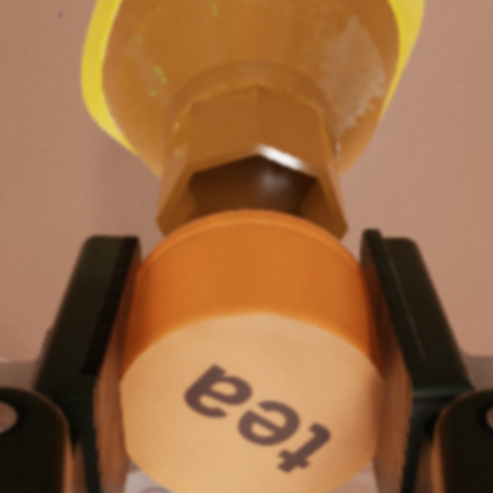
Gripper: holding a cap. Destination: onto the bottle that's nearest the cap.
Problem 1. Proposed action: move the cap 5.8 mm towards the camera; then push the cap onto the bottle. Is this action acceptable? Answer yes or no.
No. Swing the cap's tail end 5° away from the camera, pivoting on its leading end. Then make that move, and guide it straight on.

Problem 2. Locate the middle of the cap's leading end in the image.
[250, 310]

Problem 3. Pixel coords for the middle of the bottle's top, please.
[252, 226]

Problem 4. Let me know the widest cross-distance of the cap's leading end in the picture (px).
242

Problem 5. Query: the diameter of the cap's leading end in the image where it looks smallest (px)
192

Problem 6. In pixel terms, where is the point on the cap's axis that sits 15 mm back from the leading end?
[251, 388]

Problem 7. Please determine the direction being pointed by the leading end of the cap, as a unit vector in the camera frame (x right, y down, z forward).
[-0.05, -0.41, 0.91]

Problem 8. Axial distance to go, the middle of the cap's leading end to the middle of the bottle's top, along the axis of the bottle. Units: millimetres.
10.3 mm

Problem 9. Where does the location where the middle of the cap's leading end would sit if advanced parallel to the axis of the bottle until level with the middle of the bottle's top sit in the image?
[249, 259]
